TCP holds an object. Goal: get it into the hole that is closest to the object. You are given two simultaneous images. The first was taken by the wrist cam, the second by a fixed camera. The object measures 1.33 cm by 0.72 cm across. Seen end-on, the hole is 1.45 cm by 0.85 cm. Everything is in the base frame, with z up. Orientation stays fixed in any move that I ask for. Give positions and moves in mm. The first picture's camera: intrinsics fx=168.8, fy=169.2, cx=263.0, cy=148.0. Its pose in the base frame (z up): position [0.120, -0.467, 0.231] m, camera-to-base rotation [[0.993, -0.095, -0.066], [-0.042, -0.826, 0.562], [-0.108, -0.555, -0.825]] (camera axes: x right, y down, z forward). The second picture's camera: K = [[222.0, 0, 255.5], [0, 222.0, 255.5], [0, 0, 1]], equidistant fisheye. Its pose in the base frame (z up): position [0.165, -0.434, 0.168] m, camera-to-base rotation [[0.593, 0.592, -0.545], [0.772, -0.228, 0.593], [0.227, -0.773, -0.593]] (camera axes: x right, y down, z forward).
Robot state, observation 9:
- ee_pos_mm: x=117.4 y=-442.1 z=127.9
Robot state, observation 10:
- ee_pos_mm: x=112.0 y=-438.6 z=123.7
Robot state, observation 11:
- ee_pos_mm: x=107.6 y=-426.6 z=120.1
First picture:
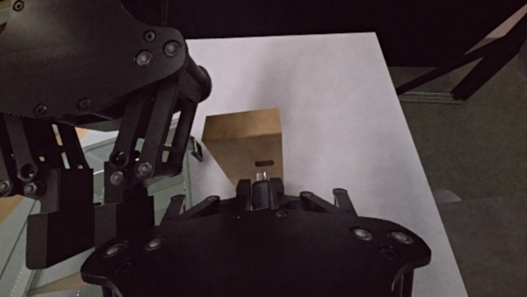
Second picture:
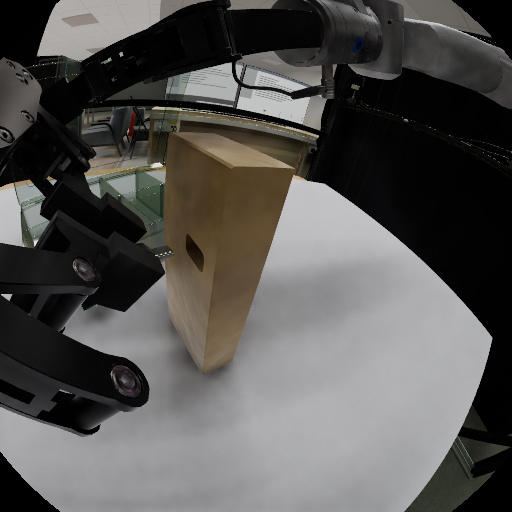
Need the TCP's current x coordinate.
107.6 mm

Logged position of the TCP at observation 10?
x=112.0 y=-438.6 z=123.7
